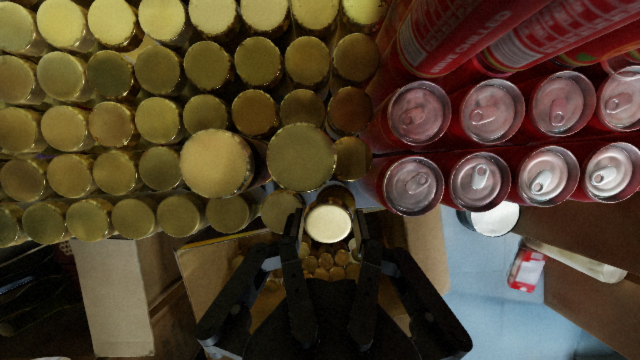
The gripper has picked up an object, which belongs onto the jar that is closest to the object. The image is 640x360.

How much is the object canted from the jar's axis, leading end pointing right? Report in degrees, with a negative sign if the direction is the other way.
6

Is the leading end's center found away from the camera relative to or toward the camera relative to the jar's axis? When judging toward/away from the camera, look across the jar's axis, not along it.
away

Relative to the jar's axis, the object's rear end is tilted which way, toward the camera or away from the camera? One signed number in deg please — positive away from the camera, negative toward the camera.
17

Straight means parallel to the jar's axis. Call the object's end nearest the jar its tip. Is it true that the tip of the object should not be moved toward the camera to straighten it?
Yes

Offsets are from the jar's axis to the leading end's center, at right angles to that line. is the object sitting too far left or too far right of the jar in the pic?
too far left
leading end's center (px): (328, 218)
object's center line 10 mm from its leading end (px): (328, 224)
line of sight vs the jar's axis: 15 degrees
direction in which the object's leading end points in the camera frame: [0.03, -0.39, 0.92]

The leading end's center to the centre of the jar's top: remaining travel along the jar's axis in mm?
Can't tell exactly from this far: about 10 to 32 mm. A closer look would help.
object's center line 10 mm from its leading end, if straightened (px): (328, 221)
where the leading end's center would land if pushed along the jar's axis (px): (327, 213)
